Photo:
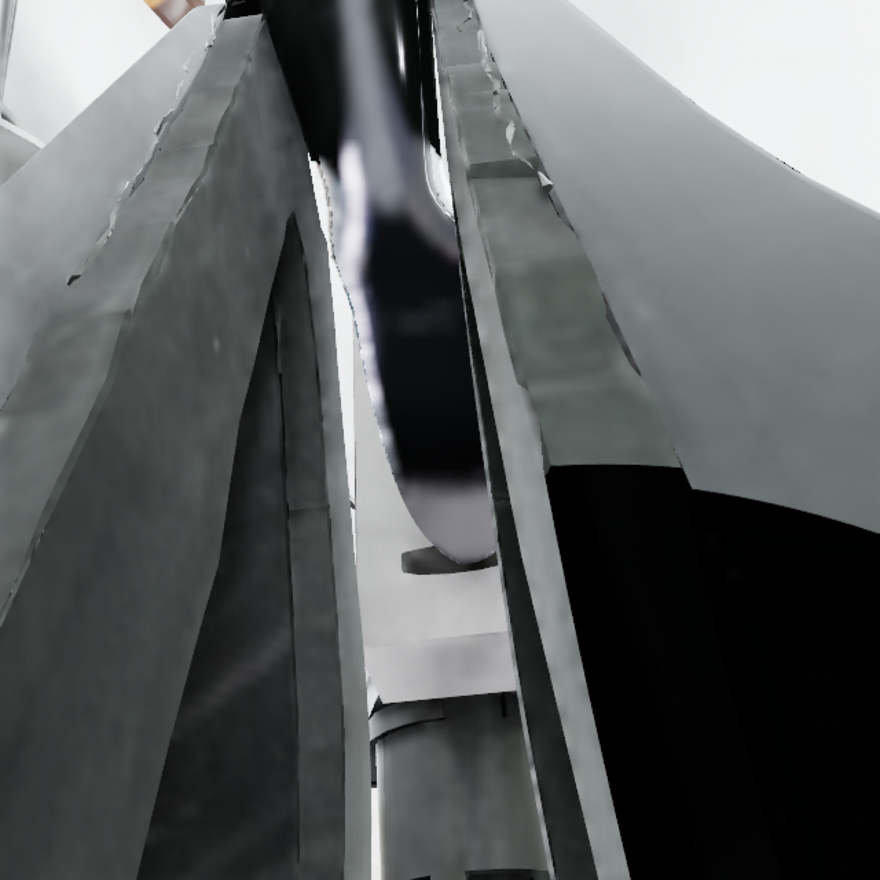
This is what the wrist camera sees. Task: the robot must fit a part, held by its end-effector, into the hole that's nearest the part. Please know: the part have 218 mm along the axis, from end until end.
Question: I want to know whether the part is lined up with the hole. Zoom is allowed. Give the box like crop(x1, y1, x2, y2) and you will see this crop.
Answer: crop(320, 380, 600, 660)
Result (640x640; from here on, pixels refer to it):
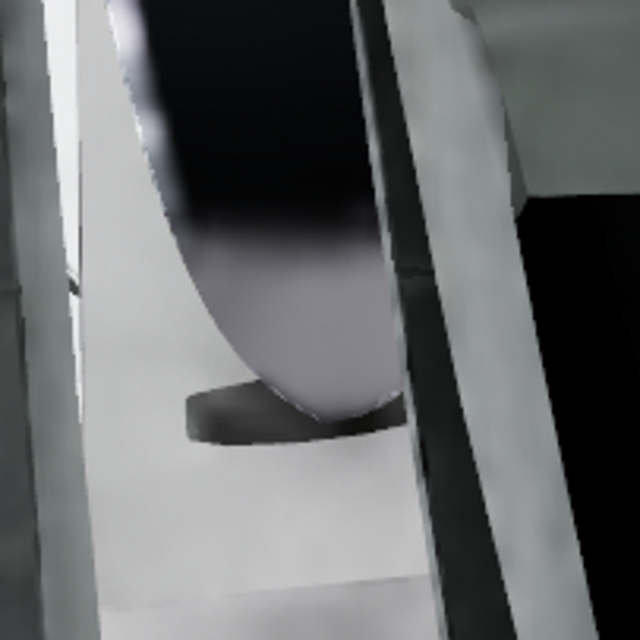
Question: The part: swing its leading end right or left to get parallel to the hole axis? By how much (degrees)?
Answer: 0°
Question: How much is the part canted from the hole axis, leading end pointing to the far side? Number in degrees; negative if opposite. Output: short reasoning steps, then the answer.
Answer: If it were straight, the part would be seen about 27° from end-on
It's seen about 15° from end-on
Its rear end leans 27 - 15 = 12° to the near side, so its leading end points to the far side
So: 12
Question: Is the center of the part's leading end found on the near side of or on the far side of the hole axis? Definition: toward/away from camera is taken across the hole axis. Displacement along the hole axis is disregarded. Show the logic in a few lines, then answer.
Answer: Leading end at [341, 417], hole at [311, 406]
Gap along the axis ≈ 0.2 mm
Pushed straight in, it lands at [341, 418]
Its miss has a component of 16.9 px to the near side
Scale that way ≈ 10.7 px/mm
Offset = 16.9 / 10.7 = 1.6 mm
So: Near side
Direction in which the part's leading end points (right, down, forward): [0.07, 0.39, 0.92]
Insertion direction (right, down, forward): [0.10, 0.56, 0.82]
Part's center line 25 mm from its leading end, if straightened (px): [316, 265]
